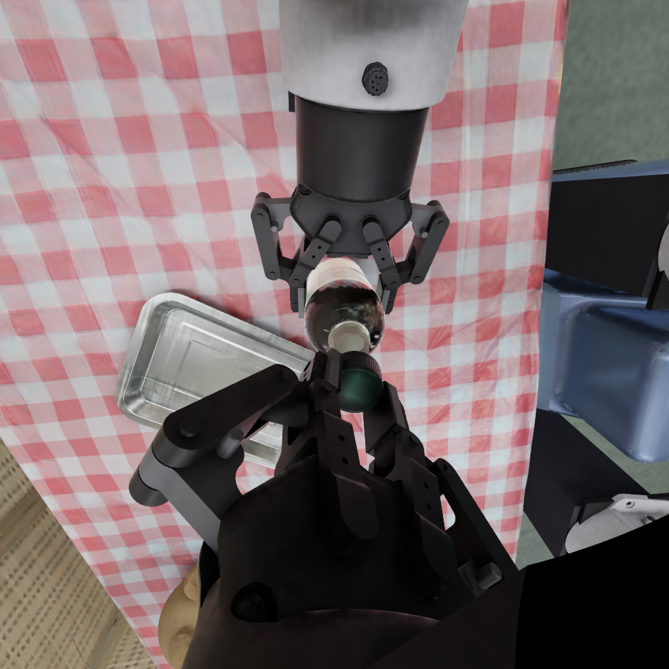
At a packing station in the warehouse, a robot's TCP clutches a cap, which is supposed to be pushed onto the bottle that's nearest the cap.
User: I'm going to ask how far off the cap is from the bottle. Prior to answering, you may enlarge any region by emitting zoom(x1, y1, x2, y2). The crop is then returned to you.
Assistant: zoom(290, 290, 400, 400)
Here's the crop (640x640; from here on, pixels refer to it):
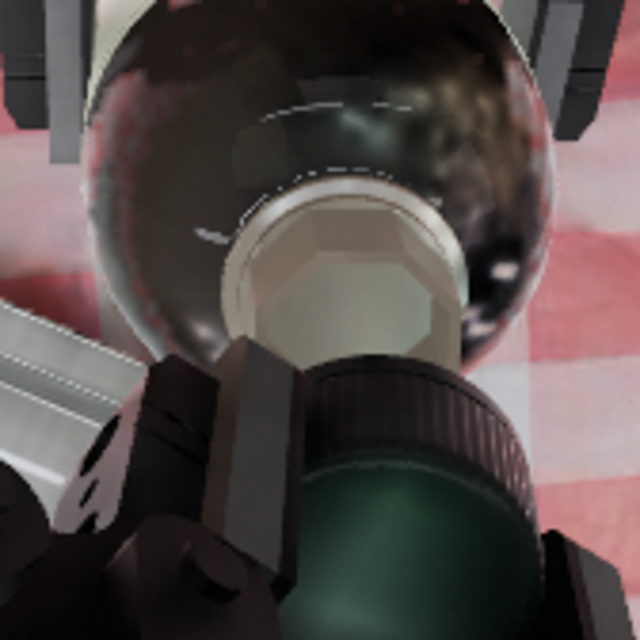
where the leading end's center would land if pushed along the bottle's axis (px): (348, 362)
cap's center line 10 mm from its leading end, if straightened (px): (387, 543)

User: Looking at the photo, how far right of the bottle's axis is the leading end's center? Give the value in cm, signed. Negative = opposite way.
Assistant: -0.14

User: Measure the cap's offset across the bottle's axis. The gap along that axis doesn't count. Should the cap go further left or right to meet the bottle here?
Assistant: right

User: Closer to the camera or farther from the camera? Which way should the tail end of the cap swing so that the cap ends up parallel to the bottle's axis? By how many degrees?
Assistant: 1° closer
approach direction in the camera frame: [-0.05, -0.38, 0.92]
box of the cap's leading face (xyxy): [222, 352, 530, 618]

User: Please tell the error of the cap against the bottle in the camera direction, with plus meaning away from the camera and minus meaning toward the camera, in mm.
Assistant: +1.4 mm

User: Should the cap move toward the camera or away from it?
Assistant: toward
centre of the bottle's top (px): (357, 348)
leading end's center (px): (375, 489)
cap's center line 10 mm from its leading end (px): (377, 546)
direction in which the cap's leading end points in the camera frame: [0.04, -0.41, 0.91]
